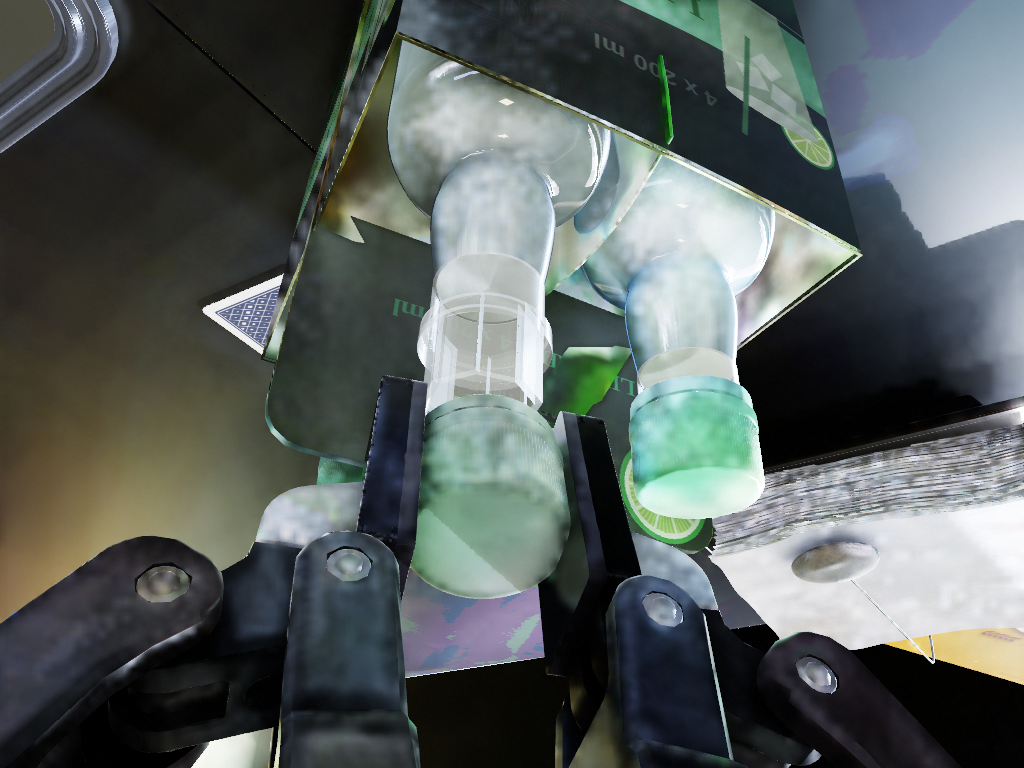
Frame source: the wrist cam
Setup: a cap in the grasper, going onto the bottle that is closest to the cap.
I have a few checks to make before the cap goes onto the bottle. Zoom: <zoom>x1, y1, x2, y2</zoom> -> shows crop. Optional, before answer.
<zoom>290, 310, 650, 670</zoom>
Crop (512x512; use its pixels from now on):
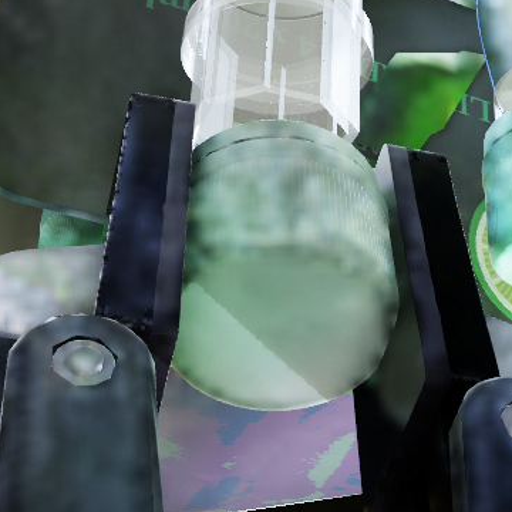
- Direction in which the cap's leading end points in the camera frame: [-0.05, -0.55, 0.84]
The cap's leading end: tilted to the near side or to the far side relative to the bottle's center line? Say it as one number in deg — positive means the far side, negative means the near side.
+24
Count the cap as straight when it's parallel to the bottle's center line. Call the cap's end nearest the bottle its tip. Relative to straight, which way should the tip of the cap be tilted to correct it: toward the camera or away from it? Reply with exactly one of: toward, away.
toward
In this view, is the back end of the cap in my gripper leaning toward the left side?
No
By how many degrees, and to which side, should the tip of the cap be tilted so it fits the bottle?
3° to the right
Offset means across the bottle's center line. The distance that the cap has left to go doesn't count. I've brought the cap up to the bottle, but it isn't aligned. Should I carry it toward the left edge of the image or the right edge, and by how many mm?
The left edge, 0.8 mm
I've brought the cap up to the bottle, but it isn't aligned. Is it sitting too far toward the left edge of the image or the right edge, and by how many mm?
The right edge, 0.8 mm
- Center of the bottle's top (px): [272, 133]
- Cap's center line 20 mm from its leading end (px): [278, 331]
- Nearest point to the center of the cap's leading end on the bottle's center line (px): [267, 205]
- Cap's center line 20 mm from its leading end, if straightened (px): [264, 374]
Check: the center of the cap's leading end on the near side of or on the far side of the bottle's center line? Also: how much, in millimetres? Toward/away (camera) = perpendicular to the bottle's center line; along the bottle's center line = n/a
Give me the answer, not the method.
Far side, 0.5 mm
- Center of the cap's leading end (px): [274, 207]
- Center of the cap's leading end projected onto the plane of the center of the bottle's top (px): [278, 135]
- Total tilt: 24°
